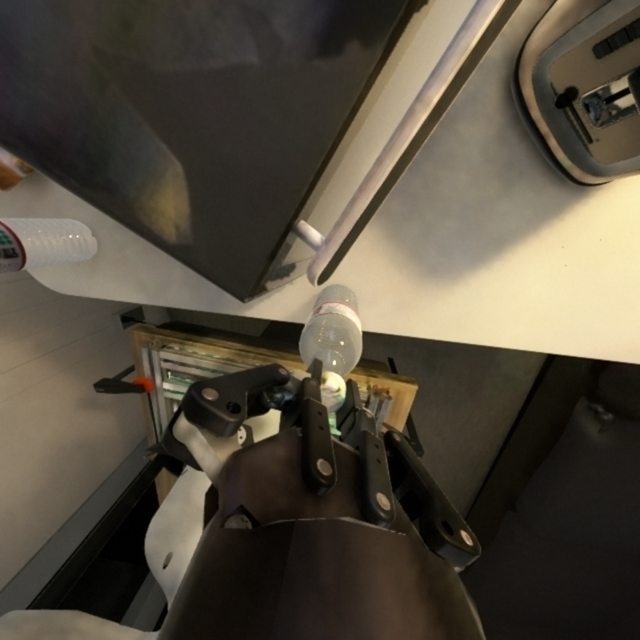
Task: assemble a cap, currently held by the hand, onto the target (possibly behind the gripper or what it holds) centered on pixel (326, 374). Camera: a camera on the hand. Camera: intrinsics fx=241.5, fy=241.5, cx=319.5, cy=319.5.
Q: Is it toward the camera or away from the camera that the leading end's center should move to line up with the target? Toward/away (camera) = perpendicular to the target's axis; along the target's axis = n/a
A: away
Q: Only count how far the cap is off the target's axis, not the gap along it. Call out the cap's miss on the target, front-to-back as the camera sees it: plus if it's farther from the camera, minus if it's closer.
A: -2.3 mm
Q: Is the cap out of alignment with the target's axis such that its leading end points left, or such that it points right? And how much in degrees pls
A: right, 1°
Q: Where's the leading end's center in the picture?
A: (327,386)
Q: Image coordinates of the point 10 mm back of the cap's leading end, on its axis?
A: (326,395)
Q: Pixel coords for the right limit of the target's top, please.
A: (340,376)
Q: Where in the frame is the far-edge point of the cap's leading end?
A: (325,401)
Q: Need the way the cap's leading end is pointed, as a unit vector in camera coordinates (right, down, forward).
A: [0.13, -0.36, 0.92]
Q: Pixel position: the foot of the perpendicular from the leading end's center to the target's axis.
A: (323,388)
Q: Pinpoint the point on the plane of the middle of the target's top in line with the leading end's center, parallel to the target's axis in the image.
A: (329,372)
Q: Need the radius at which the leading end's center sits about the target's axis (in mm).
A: 3.3 mm
